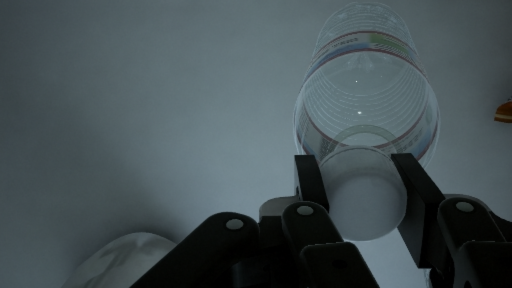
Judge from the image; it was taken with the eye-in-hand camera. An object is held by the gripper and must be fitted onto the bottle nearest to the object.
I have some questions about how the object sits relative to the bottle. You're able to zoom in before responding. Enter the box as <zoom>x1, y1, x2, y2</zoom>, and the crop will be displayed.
<zoom>260, 68, 480, 288</zoom>
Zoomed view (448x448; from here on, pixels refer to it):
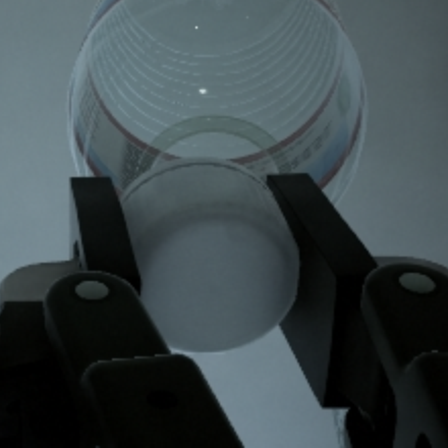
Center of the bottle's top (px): (213, 190)
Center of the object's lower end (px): (193, 234)
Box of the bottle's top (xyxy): [133, 117, 296, 258]
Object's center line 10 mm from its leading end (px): (203, 266)
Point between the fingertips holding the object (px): (183, 224)
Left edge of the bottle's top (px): (133, 189)
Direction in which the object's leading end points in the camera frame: [0.01, -0.42, 0.91]
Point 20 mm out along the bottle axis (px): (214, 244)
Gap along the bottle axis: 25 mm
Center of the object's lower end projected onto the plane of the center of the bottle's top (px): (194, 167)

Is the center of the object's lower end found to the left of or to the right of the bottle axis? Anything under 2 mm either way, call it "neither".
Left

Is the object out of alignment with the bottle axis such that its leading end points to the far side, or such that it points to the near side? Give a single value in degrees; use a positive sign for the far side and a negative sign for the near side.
0.1

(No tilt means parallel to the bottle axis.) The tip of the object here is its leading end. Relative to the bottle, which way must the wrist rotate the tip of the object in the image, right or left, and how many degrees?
Right, 10.2 degrees

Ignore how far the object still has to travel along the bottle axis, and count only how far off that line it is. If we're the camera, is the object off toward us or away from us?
toward us
